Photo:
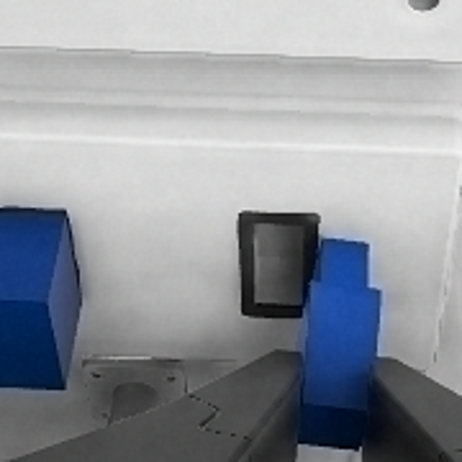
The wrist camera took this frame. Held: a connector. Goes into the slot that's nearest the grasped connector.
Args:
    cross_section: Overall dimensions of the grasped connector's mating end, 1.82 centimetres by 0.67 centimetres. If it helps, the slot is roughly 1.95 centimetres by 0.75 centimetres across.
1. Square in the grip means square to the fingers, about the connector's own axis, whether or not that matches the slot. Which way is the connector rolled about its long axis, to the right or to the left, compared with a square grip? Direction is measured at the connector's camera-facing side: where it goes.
right

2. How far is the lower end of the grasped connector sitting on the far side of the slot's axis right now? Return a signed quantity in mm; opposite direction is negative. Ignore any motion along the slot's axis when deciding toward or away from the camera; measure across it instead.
0

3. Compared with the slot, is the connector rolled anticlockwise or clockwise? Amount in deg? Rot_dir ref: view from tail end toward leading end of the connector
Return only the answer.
7 degrees clockwise

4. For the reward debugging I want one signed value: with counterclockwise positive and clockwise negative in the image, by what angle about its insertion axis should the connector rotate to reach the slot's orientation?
7°

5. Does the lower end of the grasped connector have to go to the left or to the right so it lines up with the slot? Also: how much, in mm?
8 mm left

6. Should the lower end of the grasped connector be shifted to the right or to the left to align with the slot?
left

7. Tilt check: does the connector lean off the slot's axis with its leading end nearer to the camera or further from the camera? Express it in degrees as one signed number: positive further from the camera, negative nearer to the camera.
+1

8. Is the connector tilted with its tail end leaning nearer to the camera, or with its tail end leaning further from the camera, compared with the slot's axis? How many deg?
1 degree nearer

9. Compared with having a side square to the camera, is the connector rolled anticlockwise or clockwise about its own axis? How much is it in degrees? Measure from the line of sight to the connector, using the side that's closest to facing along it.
8 degrees clockwise

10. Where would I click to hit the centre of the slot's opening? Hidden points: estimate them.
(278, 268)

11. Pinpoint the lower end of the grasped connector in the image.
(335, 281)

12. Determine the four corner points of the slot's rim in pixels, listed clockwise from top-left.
(252, 223), (304, 225), (302, 309), (253, 307)

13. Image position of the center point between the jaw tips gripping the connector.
(339, 377)

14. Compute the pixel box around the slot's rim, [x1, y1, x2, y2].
[252, 223, 304, 309]

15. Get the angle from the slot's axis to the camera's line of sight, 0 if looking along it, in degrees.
50

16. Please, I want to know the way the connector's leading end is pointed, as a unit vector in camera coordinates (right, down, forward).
[0.05, -0.73, 0.68]

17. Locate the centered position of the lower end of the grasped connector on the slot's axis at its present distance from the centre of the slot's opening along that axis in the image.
(277, 280)

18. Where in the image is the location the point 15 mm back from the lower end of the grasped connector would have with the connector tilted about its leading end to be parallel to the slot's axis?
(332, 364)

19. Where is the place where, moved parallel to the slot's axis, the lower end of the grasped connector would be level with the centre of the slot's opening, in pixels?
(335, 268)

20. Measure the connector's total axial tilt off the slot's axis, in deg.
1
